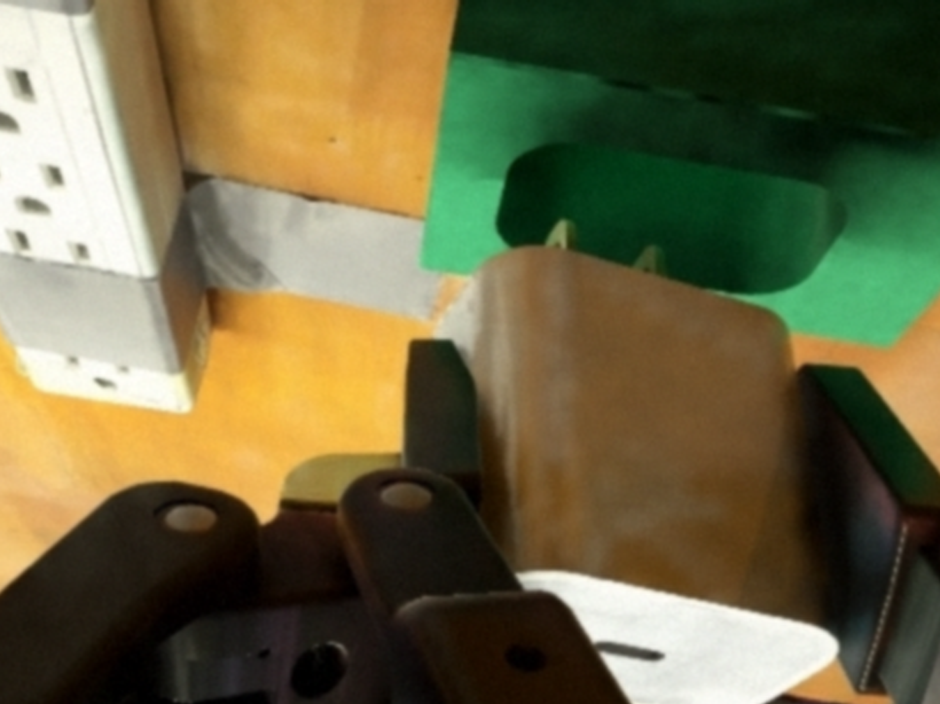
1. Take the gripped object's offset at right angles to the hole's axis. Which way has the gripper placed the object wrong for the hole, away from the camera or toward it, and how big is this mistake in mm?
Toward the camera, 11.6 mm.

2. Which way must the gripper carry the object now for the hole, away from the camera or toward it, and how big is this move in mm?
Away from the camera, 11.6 mm.

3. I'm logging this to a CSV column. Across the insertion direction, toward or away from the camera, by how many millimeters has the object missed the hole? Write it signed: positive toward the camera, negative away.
11.6

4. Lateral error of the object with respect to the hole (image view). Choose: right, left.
Left

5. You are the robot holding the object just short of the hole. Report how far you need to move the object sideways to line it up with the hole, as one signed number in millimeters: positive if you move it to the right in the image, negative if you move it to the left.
+7.8 mm

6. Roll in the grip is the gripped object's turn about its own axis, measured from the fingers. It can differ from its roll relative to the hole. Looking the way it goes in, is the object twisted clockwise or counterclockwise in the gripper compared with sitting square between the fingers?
It's twisted clockwise in the gripper.

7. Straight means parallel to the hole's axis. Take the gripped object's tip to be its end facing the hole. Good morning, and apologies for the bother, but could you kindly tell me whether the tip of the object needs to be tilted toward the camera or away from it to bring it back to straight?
Toward

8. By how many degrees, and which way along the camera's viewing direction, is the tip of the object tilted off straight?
11° away from the camera

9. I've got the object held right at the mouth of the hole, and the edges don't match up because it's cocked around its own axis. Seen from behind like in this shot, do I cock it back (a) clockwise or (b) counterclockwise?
b

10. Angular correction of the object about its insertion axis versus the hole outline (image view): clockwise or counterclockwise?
counterclockwise

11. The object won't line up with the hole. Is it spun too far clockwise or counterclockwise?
It's spun 17° too far clockwise.

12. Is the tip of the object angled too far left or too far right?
Too far left
